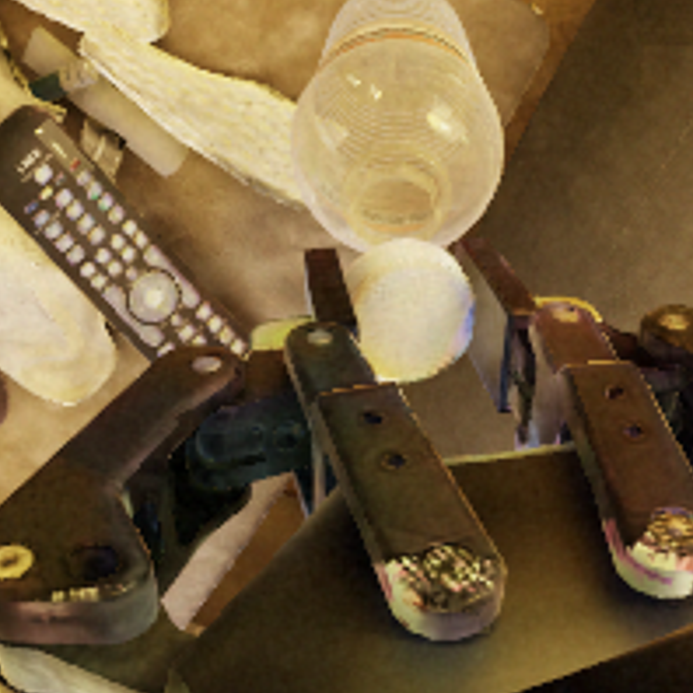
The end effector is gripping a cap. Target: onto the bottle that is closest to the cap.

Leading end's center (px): (401, 302)
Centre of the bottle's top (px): (395, 214)
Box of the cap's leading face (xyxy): [333, 238, 466, 360]
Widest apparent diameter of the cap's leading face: 136 px
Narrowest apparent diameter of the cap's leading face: 119 px
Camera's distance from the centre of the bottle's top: 20.4 cm
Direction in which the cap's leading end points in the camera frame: [-0.01, -0.35, 0.94]
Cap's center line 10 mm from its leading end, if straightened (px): (400, 327)
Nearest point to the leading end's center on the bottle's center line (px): (392, 287)
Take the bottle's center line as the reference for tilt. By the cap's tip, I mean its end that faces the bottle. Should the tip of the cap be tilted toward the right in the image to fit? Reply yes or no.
yes
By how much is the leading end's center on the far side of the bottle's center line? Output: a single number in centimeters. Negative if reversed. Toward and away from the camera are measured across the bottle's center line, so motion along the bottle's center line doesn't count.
0.35
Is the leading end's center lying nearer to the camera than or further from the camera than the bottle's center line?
Further
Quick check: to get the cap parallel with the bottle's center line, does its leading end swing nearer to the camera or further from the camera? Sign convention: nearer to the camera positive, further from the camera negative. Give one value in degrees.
5
